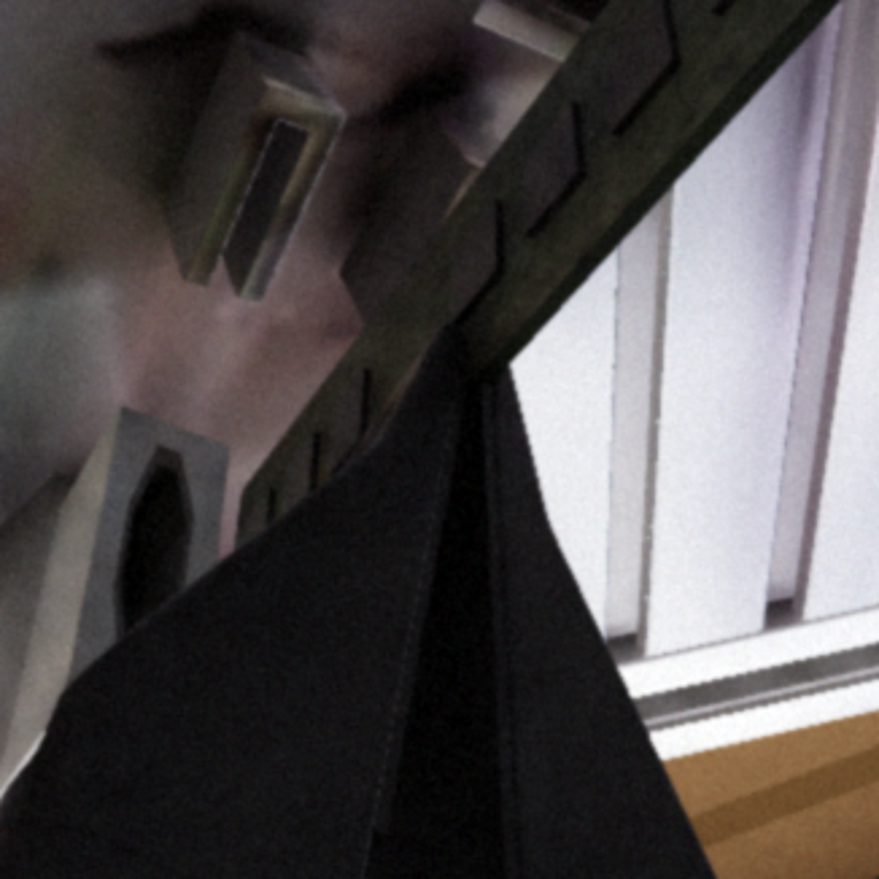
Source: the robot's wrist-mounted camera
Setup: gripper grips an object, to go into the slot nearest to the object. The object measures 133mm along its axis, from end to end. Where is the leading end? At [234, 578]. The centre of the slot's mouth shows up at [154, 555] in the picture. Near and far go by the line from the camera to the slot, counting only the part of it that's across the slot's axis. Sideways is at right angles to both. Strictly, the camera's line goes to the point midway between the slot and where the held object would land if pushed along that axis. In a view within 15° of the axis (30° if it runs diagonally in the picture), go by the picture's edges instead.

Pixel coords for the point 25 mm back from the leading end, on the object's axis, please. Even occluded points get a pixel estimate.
[309, 486]
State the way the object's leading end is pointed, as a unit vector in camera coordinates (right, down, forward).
[-0.42, 0.55, 0.73]
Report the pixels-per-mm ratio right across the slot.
6.5
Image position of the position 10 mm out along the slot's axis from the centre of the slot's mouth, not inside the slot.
[179, 519]
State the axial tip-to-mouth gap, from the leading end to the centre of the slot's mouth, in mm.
14.2
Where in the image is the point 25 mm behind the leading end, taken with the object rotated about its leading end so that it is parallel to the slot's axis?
[314, 478]
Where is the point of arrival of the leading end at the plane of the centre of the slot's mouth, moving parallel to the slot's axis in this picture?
[195, 628]
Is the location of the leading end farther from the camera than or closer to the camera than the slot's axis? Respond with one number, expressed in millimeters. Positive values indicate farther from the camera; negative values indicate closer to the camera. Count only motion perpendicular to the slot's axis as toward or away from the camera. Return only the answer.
-6.7
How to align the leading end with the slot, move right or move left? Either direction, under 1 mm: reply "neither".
left
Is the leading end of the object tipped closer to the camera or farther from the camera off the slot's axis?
farther
